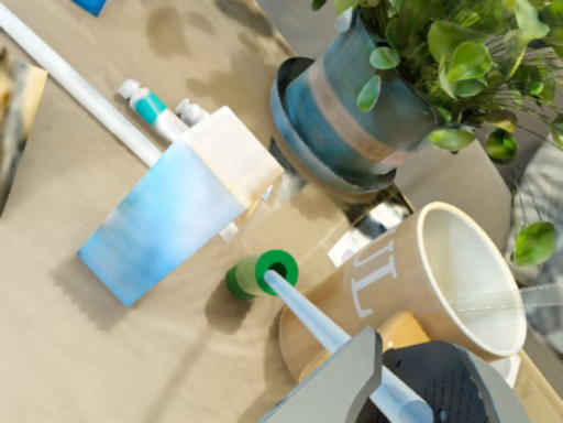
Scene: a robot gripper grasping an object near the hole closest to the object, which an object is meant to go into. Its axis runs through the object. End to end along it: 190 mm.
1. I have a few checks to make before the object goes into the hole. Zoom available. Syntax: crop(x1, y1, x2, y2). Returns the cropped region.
crop(240, 210, 350, 320)
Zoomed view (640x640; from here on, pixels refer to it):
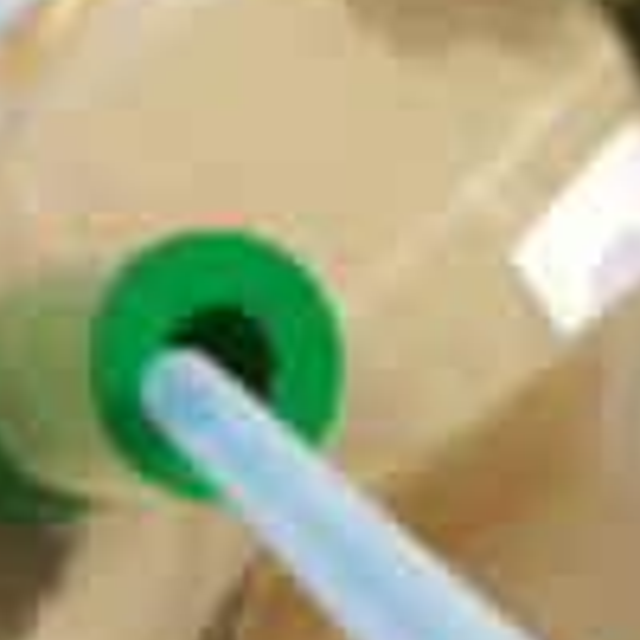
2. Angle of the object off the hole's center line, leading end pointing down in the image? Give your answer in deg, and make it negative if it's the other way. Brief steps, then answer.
Leading end at [180, 390]
50 mm back along its center line: [275, 484]
If it were straight, that would be at [373, 379]
The difference has a component of 97.5 px down in the image
At about 12.77 px/mm, that's 97.5 / 12.77 = 7.6 mm
Its back end leans asin(7.6 / 50) = 9° that way, so its leading end points up in the image
Answer: -9
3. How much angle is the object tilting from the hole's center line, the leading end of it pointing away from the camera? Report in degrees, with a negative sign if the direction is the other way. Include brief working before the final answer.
Leading end at [180, 390]
50 mm back along its center line: [275, 484]
If it were straight, that would be at [373, 379]
The difference has a component of 99.2 px closer to the camera
At about 11.72 px/mm, that's 99.2 / 11.72 = 8.5 mm
Its back end leans asin(8.5 / 50) = 10° that way, so its leading end points farther from the camera
Answer: +10
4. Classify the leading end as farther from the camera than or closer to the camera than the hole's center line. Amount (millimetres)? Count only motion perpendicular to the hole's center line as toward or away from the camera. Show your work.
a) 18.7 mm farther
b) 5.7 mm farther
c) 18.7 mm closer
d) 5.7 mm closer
Leading end at [180, 390], hole at [219, 364]
Gap along the axis ≈ 4.8 mm
Pushed straight in, it lands at [165, 391]
Its miss has a component of 55.4 px closer to the camera
Scale that way ≈ 9.73 px/mm
Offset = 55.4 / 9.73 = 5.7 mm
Answer: d
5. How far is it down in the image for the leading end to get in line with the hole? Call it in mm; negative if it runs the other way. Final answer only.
-2.2
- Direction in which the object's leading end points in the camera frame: [-0.17, -0.02, 0.98]
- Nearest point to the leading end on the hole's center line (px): [235, 363]
